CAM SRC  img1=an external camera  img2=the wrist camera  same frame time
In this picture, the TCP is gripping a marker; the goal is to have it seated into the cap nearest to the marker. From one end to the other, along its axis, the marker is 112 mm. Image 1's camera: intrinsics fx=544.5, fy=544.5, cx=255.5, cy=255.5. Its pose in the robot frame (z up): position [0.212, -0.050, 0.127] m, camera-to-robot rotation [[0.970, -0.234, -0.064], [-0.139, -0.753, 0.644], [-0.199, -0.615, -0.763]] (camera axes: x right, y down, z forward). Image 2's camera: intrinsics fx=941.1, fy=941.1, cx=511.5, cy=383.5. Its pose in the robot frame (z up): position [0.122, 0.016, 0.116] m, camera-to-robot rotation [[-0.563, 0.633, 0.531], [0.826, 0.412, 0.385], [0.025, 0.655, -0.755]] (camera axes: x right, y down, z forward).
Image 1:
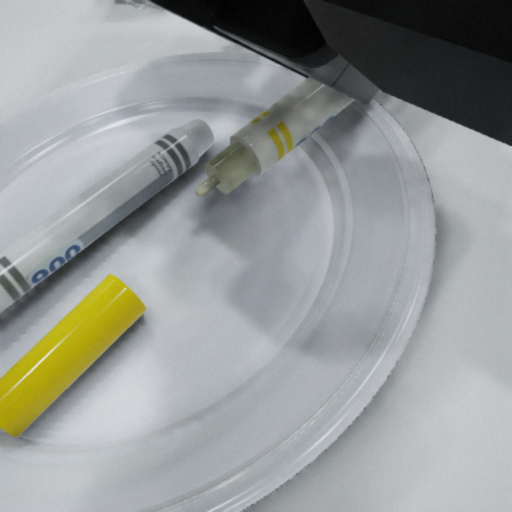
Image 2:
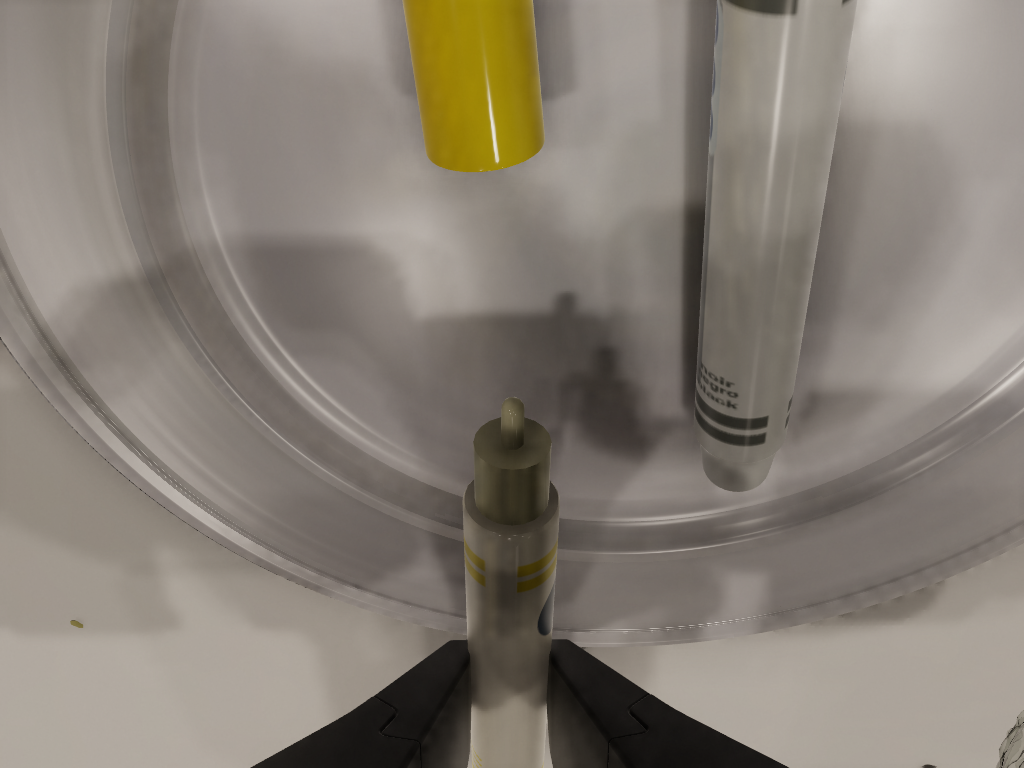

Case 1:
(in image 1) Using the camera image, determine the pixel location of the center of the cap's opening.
(128, 292)

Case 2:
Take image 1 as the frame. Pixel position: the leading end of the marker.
(196, 194)

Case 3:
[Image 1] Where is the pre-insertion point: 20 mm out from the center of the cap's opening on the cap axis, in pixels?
(178, 243)

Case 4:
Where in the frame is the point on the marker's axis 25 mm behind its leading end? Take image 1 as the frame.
(259, 145)

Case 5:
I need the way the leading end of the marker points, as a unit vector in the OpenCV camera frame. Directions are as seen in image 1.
[-0.73, 0.62, -0.29]

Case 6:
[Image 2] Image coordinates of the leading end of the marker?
(513, 399)

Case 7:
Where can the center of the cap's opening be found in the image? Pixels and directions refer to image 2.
(485, 145)

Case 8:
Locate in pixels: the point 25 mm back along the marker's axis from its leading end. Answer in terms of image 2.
(511, 525)

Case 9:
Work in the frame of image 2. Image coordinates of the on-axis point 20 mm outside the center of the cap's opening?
(502, 285)

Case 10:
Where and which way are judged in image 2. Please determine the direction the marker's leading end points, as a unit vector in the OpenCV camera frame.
[0.01, -0.77, -0.64]

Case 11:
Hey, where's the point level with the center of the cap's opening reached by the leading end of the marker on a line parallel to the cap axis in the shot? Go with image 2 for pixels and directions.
(486, 181)

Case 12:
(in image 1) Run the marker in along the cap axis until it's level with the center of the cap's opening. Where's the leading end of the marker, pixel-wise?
(113, 272)

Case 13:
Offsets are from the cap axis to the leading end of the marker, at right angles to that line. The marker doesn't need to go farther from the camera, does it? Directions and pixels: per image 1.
Yes, it does.

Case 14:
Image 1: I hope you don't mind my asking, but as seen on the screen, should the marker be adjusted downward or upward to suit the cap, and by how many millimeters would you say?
Downward, 6.5 mm

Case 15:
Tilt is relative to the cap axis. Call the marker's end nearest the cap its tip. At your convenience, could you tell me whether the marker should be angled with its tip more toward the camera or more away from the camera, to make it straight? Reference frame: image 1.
Toward

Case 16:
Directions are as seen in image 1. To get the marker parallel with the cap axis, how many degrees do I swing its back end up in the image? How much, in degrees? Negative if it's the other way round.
5

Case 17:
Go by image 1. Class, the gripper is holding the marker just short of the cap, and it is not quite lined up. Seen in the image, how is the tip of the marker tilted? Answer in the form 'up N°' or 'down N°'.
up 5°

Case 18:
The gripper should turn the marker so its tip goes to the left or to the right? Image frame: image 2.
So the tip goes to the left.

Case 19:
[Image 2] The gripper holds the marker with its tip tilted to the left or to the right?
The tip is tilted to the right.

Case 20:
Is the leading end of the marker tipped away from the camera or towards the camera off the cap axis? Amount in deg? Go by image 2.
2° towards

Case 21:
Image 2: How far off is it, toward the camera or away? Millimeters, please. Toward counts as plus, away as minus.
+9.5 mm

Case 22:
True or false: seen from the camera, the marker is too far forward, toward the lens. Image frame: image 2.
True
